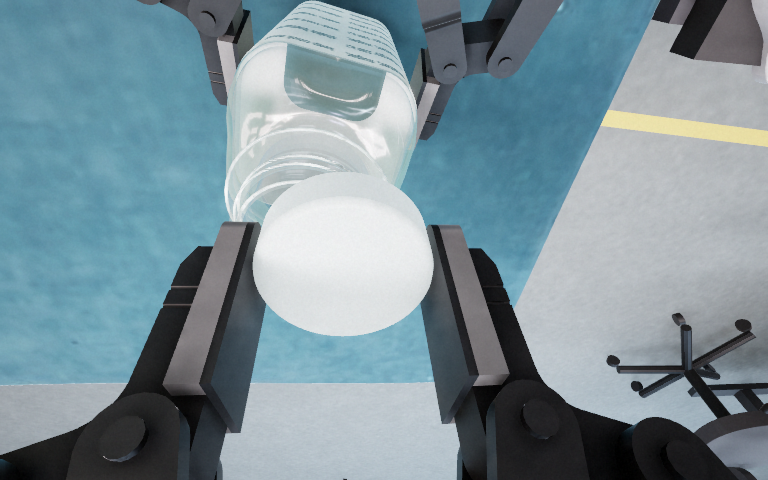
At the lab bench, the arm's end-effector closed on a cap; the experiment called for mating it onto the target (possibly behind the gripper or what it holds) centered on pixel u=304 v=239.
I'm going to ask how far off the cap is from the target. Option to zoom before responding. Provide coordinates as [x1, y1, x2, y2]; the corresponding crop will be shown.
[190, 80, 540, 430]
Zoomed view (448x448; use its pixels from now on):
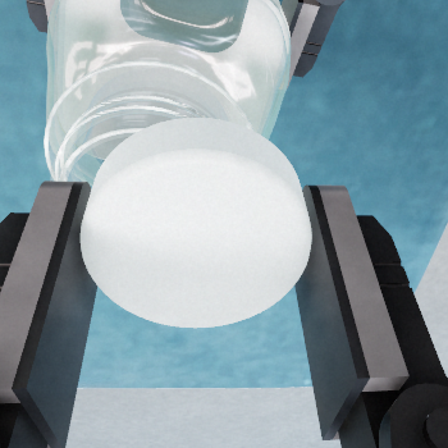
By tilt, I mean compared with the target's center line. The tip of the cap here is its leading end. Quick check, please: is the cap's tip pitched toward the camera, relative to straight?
No
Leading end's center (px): (199,213)
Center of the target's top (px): (146,204)
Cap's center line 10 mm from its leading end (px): (198,248)
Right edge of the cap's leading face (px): (299,222)
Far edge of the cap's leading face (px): (188,287)
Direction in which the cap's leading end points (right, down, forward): [-0.08, -0.58, 0.81]
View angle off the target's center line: 39°
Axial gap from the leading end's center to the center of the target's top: 1.7 mm
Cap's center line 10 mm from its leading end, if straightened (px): (197,250)
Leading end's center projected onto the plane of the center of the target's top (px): (199,207)
